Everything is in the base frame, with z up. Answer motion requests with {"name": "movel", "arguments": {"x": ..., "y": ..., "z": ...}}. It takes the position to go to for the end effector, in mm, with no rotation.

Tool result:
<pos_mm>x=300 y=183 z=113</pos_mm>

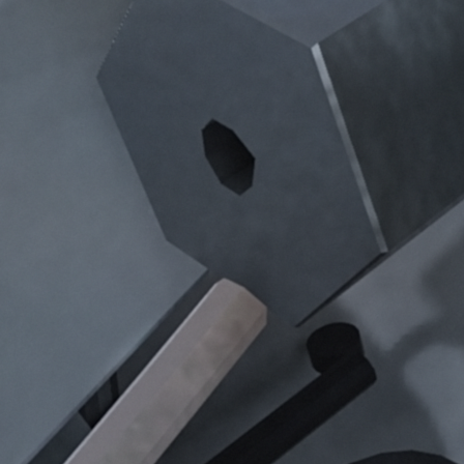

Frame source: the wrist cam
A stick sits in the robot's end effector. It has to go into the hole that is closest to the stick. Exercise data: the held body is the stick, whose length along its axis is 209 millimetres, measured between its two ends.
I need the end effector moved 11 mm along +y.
{"name": "movel", "arguments": {"x": 300, "y": 194, "z": 113}}
